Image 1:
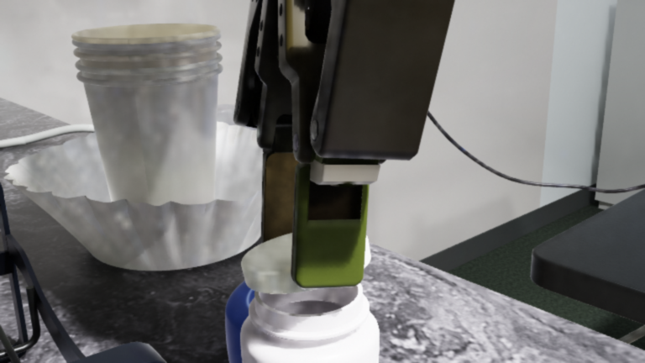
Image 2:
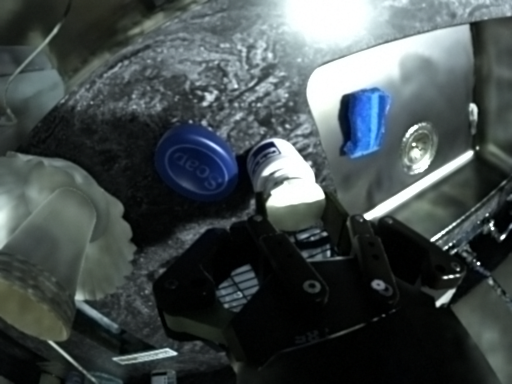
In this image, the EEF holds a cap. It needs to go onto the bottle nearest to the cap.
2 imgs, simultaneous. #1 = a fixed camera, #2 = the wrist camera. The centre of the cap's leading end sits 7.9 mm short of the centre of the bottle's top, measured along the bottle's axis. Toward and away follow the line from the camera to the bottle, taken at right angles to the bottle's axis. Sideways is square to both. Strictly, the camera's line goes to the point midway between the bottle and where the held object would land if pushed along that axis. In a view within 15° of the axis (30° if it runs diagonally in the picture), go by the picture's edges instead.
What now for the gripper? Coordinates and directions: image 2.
Swing the cap's back end 11 degrees right and 3 degrees towards the camera, pivoting on its leading end. Then slide it straight on.
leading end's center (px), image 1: (308, 268)
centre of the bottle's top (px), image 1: (308, 289)
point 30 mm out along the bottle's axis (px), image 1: (306, 207)
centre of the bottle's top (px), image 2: (291, 197)
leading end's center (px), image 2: (293, 203)
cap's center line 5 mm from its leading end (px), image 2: (294, 207)
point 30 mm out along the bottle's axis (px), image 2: (304, 222)
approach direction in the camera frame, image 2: [-0.18, -0.52, 0.84]
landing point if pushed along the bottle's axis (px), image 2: (290, 197)
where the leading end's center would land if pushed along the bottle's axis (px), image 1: (308, 289)
